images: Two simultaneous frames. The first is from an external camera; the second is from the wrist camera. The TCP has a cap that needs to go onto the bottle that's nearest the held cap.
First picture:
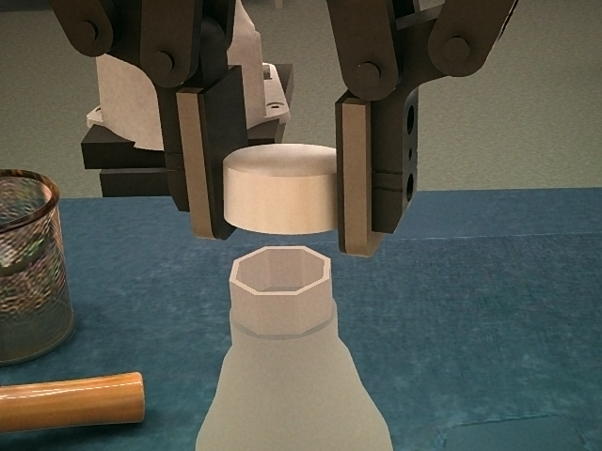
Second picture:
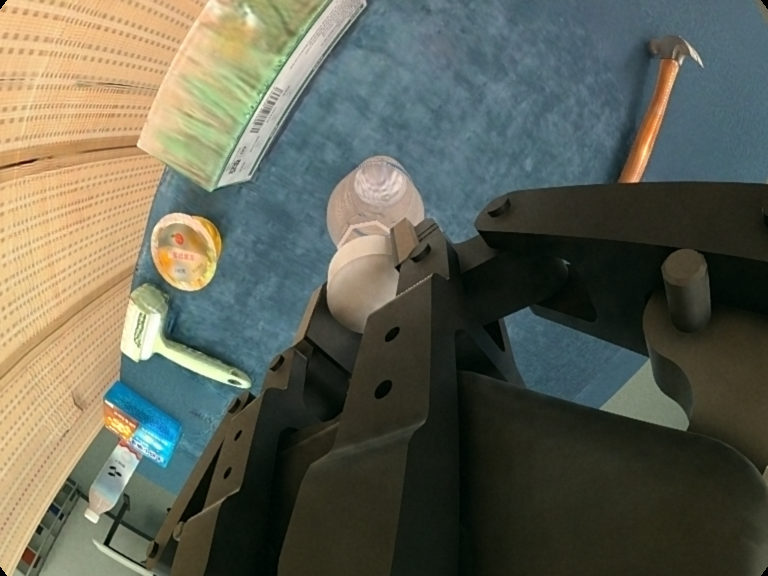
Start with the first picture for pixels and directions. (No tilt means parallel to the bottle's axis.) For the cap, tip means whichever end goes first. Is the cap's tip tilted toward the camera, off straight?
Yes.

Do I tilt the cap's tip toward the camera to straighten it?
No.

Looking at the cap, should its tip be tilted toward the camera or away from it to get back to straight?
away

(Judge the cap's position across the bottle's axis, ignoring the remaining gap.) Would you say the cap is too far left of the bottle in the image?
No

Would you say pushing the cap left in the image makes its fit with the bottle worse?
No

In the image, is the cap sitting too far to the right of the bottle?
Yes

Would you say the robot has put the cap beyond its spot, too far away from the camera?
Yes

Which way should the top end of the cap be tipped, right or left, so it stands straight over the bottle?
It should be tipped left.

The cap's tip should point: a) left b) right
b
